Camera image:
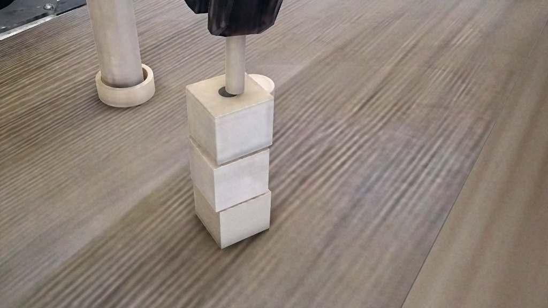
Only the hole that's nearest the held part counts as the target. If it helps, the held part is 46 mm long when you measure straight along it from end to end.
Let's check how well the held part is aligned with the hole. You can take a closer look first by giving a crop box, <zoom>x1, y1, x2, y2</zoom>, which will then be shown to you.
<zoom>200, 30, 300, 130</zoom>
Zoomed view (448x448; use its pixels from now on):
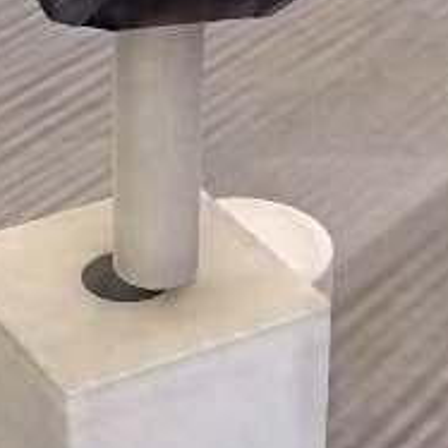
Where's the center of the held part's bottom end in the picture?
(155, 268)
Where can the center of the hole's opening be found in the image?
(127, 275)
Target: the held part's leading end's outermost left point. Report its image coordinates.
(112, 267)
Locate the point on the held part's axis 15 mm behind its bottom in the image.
(157, 136)
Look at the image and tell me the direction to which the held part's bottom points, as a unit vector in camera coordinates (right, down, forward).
[-0.06, 0.77, 0.64]
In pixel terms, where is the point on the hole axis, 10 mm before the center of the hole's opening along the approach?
(125, 188)
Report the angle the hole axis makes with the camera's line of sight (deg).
58
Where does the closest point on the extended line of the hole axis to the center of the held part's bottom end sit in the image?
(127, 269)
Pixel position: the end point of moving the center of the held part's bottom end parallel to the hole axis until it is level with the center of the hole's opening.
(155, 273)
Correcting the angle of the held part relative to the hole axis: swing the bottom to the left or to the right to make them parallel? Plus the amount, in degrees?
1° right
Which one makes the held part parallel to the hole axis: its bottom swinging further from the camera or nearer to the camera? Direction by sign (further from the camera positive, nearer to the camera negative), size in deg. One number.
0
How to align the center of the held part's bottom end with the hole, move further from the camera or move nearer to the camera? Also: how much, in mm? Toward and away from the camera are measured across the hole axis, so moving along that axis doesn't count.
0.2 mm nearer
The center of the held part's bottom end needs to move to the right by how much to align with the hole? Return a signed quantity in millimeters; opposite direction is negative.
-2.9
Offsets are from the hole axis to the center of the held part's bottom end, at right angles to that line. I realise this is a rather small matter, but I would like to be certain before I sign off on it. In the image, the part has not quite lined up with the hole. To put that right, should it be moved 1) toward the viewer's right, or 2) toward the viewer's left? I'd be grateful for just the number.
2
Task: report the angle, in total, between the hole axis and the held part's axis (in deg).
1
